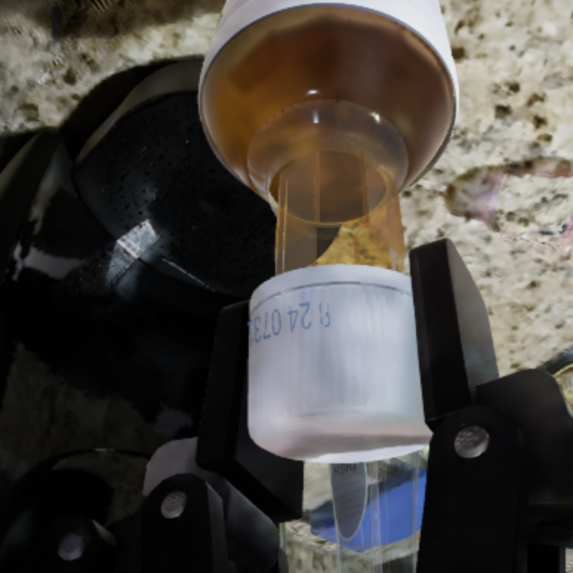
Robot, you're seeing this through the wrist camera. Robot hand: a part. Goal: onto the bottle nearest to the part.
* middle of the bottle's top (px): (339, 269)
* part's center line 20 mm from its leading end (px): (345, 415)
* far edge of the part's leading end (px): (340, 341)
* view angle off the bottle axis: 46 degrees
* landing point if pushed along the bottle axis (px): (338, 250)

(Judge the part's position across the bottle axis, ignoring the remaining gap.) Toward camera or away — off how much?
4.9 mm toward the camera.

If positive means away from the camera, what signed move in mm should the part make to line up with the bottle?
+4.9 mm

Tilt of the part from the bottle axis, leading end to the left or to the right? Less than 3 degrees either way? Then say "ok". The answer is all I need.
ok

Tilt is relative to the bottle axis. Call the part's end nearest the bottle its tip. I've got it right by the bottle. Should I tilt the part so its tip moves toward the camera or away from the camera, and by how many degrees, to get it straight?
Tip away from the camera, 15°

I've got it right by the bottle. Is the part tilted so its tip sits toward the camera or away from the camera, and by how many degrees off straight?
Tip toward the camera, 15°
